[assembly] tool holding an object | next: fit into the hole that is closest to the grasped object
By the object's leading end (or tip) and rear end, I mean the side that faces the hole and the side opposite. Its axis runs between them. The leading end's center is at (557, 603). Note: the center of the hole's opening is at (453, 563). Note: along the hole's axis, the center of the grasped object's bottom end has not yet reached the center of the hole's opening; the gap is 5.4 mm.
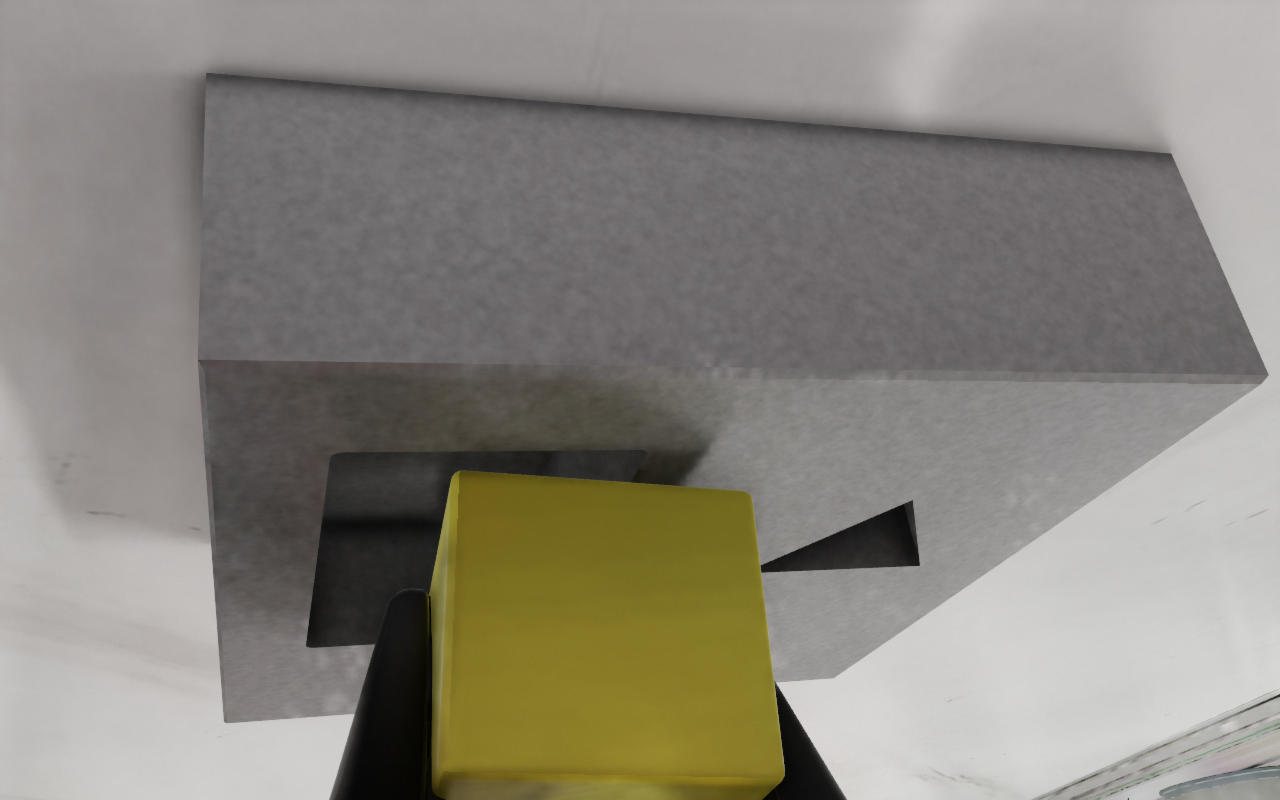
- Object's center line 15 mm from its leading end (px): (558, 730)
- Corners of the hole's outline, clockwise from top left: (330, 452), (650, 449), (532, 635), (305, 648)
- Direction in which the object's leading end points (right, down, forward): [-0.05, -0.82, 0.56]
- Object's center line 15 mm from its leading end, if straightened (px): (572, 733)
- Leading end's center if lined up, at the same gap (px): (456, 608)
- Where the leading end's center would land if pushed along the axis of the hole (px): (552, 558)
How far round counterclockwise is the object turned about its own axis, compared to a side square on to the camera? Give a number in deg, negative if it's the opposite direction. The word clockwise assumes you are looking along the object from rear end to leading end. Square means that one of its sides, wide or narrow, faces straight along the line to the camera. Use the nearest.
-10
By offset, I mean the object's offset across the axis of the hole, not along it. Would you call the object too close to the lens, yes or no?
No
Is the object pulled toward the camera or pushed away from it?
pushed
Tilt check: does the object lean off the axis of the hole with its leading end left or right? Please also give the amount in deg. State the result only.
6 degrees right
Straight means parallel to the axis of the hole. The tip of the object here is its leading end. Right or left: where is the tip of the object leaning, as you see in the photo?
right
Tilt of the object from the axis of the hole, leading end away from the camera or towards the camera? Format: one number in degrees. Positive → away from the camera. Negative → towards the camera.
7
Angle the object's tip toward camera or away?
toward
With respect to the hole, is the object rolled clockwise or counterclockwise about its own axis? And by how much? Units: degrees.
2 degrees counterclockwise
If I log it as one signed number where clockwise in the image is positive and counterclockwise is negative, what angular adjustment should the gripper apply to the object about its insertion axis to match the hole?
2°
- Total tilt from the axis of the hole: 9 degrees
